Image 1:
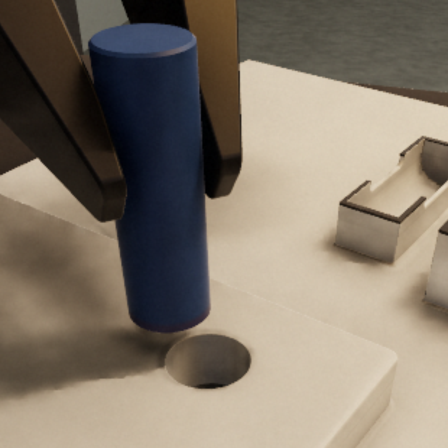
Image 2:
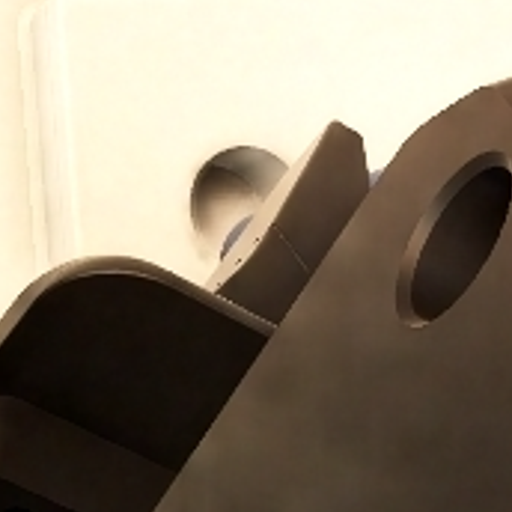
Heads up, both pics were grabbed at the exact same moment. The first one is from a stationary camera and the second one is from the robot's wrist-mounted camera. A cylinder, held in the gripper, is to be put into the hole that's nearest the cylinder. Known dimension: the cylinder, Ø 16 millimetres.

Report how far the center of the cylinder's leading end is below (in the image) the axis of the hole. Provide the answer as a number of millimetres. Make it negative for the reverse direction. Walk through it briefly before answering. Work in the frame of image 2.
Leading end at [275, 271], hole at [249, 207]
Gap along the axis ≈ 7.8 mm
Pushed straight in, it lands at [251, 278]
Its miss has a component of 66.9 px toward the bottom of the picture
Scale that way ≈ 7.49 px/mm
Offset = 66.9 / 7.49 = 8.9 mm
Answer: 8.9

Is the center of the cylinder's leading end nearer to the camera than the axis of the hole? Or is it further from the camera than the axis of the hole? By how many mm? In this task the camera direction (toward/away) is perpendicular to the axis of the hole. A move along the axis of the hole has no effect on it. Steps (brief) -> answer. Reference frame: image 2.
Image 2: leading end at [275, 271], hole at [249, 207]
Image 1: leading end at [170, 310], hole at [208, 359]
Let g be the gap along the axis, d the offset away from image 2's camera, and s the offset downward in image 2
s ≈ 8.9 mm
In image 2 it looks 0.1 mm out along the axis: 0.42 g + 0.91 d - 0.05 s = 0.1
In image 1 it looks 10.1 mm out along the axis: 0.77 g - 0.59 d + 0.26 s = 10.1
Solving: g = 7.8 mm, d = -3.0 mm
Answer: Nearer, 3.0 mm

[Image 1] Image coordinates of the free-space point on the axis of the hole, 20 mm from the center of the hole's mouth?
[204, 273]

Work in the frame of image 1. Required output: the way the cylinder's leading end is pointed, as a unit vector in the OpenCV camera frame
[0.00, 0.73, 0.68]

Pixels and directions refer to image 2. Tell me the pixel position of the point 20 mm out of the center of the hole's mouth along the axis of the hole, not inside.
[312, 182]

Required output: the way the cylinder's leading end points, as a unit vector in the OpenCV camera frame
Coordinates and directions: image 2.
[-0.44, 0.15, 0.88]

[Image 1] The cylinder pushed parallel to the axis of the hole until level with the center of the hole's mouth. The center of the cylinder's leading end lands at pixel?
[172, 341]

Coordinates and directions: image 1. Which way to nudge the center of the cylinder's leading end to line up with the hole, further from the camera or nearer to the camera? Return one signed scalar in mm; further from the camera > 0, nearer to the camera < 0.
-6.6

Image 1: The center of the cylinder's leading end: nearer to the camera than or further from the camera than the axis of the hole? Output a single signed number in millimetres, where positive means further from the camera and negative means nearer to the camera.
6.6
